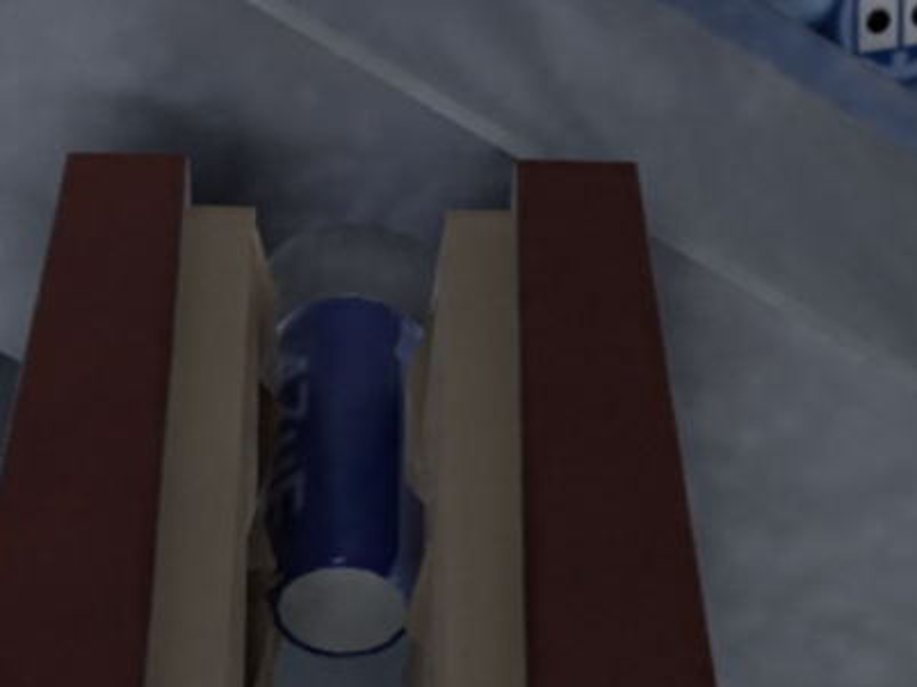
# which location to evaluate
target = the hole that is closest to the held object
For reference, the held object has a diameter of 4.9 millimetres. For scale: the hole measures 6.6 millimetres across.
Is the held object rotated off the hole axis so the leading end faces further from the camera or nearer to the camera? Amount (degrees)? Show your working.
Leading end at (349, 342)
10 mm back along its center line: (342, 586)
If it were straight, that would be at (299, 597)
The difference has a component of 16.7 px nearer to the camera
At about 21.0 px/mm, that's 16.7 / 21.0 = 0.8 mm
Its rear end leans asin(0.8 / 10) = 5° that way, so its leading end points further from the camera
Final answer: Further, 5°
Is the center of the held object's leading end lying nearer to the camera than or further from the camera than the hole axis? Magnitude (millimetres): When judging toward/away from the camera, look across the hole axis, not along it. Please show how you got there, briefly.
Leading end at (349, 342), hole at (365, 297)
Gap along the axis ≈ 1.9 mm
Pushed straight in, it lands at (358, 298)
Its miss has a component of 2.3 px further from the camera
Scale that way ≈ 21.37 px/mm
Offset = 2.3 / 21.37 = 0.1 mm
Final answer: Further, 0.1 mm
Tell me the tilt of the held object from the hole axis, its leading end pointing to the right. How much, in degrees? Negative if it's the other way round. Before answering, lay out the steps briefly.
Leading end at (349, 342)
10 mm back along its center line: (342, 586)
If it were straight, that would be at (299, 597)
The difference has a component of 40.1 px to the right
At about 34.67 px/mm, that's 40.1 / 34.67 = 1.2 mm
Its rear end leans asin(1.2 / 10) = 7° that way, so its leading end points to the left
Final answer: -7
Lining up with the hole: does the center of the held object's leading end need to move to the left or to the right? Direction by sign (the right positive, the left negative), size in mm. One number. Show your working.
Leading end at (349, 342), hole at (365, 297)
Gap along the axis ≈ 1.9 mm
Pushed straight in, it lands at (358, 298)
Its miss has a component of 7.3 px to the left
Scale that way ≈ 31.95 px/mm
Offset = 7.3 / 31.95 = 0.2 mm
Final answer: +0.2
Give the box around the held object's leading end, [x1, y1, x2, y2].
[269, 284, 429, 398]
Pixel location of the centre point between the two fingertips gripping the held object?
(348, 458)
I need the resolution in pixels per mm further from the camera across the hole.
21.4
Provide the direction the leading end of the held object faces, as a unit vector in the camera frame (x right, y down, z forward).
[0.04, -0.67, 0.74]
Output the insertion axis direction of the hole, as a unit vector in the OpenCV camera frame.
[0.16, -0.71, 0.69]
